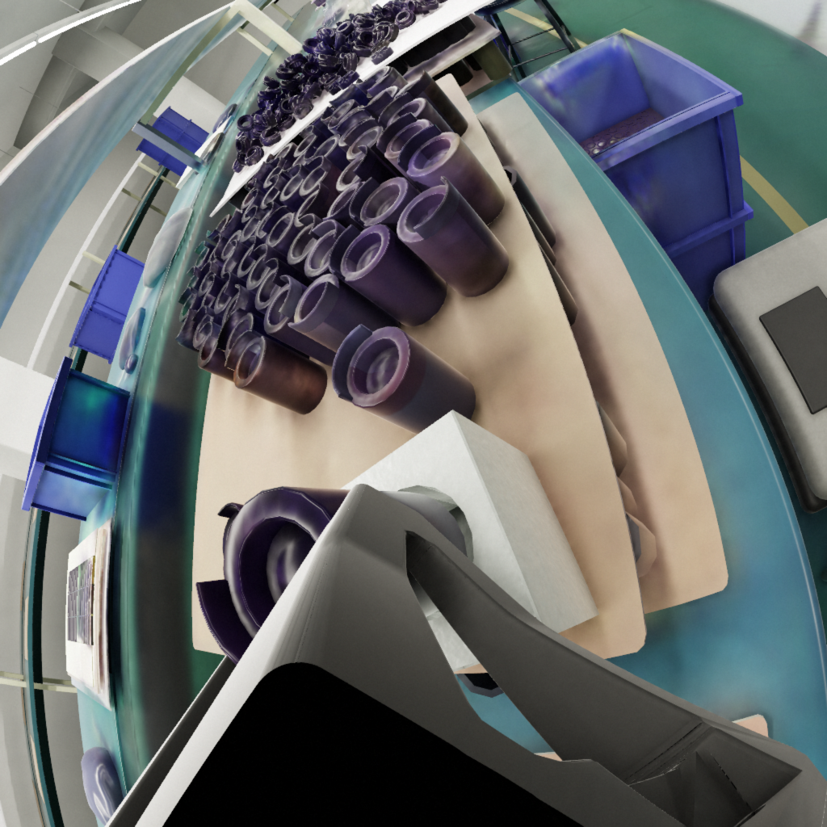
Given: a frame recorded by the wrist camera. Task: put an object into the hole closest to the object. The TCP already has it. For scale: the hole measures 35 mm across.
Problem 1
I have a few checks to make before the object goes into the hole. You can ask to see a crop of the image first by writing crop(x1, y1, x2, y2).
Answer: crop(90, 390, 500, 800)
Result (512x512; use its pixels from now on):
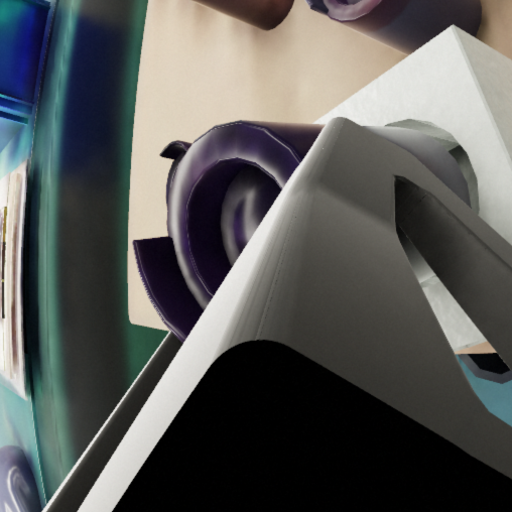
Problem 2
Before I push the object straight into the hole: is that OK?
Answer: Not yet. Swing the object's tail end 9 degrees toward the top of the picture and 10 degrees to the far side, pivoting on its leading end. Shift the object 1.9 mm to the far side. Then slide it straight in.
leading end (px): (397, 205)
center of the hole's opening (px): (401, 204)
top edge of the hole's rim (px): (410, 118)
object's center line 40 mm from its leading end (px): (253, 236)
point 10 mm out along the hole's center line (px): (369, 201)
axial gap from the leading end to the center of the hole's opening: 3.8 mm
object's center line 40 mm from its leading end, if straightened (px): (222, 181)
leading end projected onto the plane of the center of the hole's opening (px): (409, 206)
